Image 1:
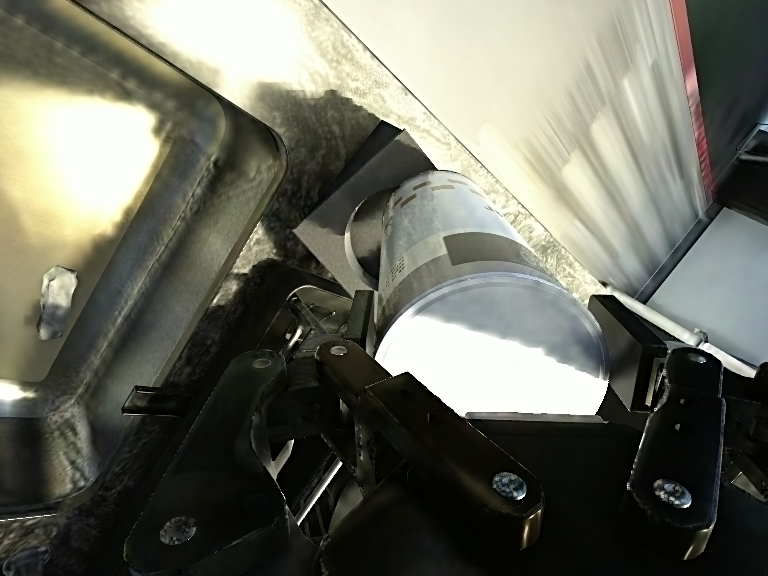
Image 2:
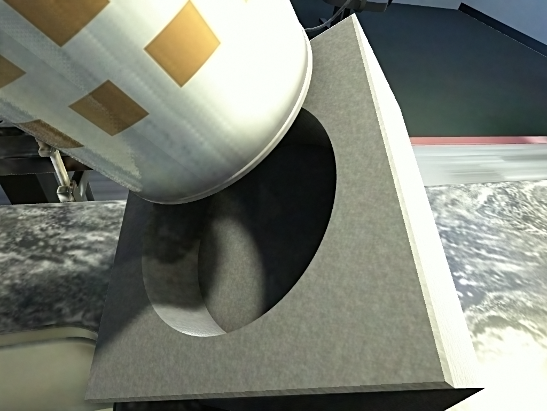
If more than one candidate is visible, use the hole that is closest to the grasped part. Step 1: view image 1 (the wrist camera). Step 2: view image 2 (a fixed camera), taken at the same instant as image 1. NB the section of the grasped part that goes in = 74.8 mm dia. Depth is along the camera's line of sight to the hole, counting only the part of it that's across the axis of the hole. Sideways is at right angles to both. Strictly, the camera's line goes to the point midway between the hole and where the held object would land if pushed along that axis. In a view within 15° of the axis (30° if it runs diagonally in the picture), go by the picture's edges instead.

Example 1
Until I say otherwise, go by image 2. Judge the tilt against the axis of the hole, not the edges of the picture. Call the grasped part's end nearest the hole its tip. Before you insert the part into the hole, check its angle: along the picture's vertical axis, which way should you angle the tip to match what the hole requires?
Up
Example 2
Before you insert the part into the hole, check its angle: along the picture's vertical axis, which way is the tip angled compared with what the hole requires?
Down
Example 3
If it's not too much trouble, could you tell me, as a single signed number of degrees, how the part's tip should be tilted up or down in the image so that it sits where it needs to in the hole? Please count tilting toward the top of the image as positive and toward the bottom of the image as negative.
+4°
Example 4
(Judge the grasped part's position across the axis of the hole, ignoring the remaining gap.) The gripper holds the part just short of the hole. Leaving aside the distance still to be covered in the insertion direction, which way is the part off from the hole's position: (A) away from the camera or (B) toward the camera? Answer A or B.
A
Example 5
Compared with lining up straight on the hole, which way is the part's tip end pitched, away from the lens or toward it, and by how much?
Away from the lens, 8°
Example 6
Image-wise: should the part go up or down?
Down
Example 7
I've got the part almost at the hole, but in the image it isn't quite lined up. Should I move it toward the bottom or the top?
bottom
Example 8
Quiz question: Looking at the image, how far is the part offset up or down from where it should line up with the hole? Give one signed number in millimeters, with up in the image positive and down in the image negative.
+24.0 mm
